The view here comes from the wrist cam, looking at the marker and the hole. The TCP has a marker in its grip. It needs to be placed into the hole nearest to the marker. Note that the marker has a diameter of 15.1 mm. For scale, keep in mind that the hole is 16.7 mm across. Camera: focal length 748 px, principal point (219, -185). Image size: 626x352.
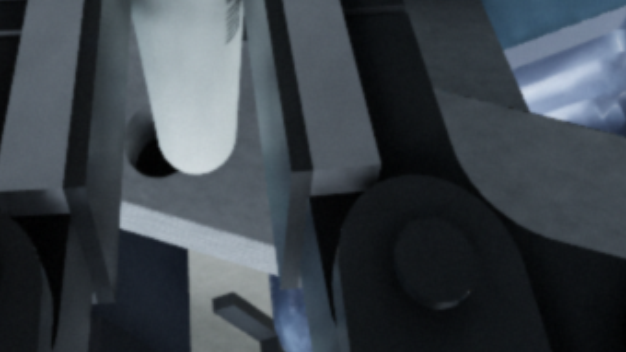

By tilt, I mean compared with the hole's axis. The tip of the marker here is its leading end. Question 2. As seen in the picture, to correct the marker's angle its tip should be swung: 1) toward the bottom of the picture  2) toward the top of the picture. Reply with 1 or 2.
2
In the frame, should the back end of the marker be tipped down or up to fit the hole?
down
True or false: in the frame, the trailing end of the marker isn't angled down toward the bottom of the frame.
True
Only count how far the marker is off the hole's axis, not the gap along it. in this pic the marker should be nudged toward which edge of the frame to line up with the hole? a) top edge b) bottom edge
a
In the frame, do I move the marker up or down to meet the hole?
up
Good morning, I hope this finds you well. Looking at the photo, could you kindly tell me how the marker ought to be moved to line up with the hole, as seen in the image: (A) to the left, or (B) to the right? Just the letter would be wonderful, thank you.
A
